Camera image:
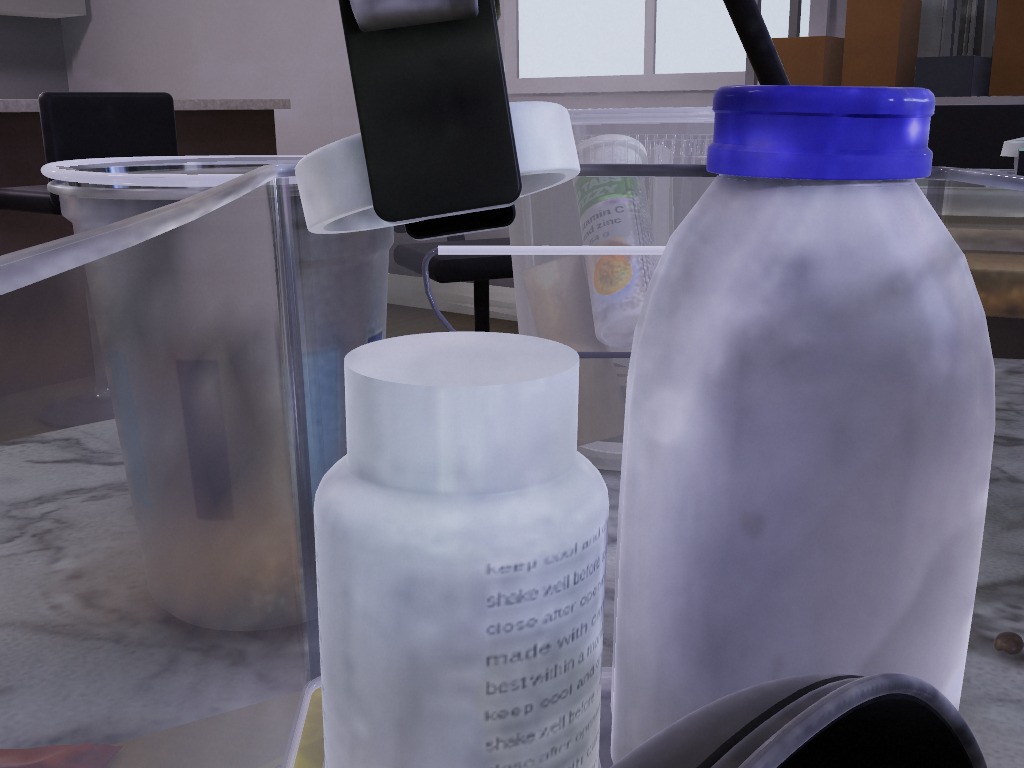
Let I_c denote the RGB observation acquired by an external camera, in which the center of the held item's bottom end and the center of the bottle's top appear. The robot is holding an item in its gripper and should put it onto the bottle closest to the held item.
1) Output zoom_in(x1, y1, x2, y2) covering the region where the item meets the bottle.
zoom_in(190, 100, 630, 540)
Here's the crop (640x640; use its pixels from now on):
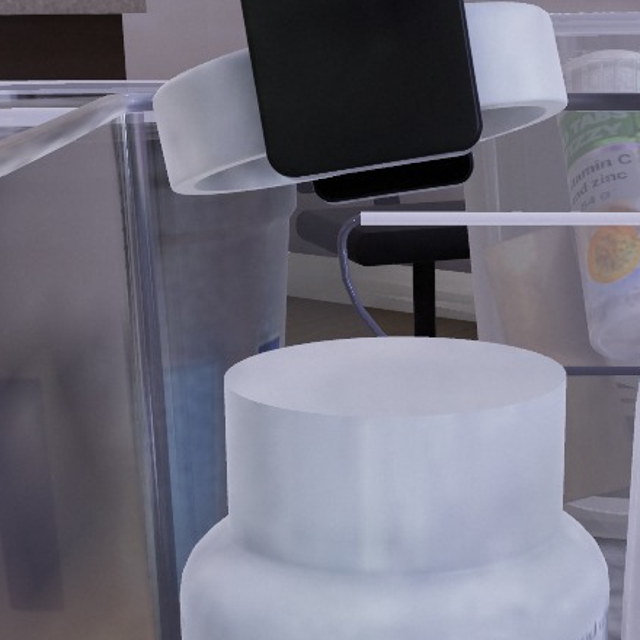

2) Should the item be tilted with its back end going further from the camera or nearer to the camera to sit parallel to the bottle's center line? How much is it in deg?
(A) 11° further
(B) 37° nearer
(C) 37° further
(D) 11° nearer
D

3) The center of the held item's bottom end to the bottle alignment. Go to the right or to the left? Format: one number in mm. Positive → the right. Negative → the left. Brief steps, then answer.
Bottom at x=371, y=150, bottle at x=396, y=370
Gap along the axis ≈ 25.9 mm
Pushed straight on, it lands at x=377, y=368
Its miss has a component of 18.5 px to the left
Scale that way ≈ 8.34 px/mm
Offset = 18.5 / 8.34 = 2.2 mm
=> +2.2
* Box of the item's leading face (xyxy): [172, 100, 568, 196]
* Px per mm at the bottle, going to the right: 8.4
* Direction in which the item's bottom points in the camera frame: [0.21, 0.97, 0.08]
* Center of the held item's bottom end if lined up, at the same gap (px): x=390, y=151
